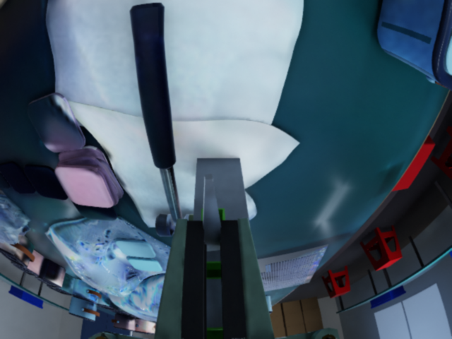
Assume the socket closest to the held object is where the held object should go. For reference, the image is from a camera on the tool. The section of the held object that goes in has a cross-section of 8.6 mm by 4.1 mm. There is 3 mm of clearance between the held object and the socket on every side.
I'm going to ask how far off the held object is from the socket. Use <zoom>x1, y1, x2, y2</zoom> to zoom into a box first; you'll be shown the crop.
<zoom>160, 200, 260, 300</zoom>
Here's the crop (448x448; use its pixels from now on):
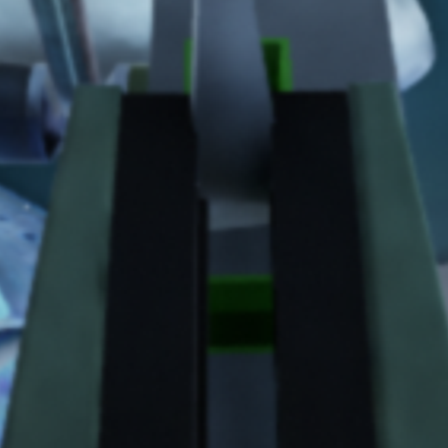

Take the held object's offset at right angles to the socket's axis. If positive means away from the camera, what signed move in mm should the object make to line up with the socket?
-4.8 mm

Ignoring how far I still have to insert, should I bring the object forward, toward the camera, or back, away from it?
I should bring it forward.

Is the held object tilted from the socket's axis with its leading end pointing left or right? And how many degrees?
1° right

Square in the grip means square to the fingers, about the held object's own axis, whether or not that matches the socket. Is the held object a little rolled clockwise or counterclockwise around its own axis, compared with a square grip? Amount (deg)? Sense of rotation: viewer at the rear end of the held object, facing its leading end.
6° counterclockwise

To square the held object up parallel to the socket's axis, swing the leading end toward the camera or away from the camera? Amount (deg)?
6° toward

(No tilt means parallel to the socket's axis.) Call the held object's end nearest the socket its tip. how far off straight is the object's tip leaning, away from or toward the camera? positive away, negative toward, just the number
+6°

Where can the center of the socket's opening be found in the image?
[244, 313]

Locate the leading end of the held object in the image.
[240, 212]

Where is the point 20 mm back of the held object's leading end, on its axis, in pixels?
[235, 148]

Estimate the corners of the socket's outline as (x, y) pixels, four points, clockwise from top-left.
[192, 282], [294, 280], [297, 344], [192, 347]

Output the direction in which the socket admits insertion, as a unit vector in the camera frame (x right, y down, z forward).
[-0.04, 0.73, 0.69]

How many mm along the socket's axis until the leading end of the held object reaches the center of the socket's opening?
24.5 mm

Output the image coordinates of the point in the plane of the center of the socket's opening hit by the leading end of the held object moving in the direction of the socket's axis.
[242, 283]

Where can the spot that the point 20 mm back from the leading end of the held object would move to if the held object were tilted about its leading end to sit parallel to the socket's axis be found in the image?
[238, 132]
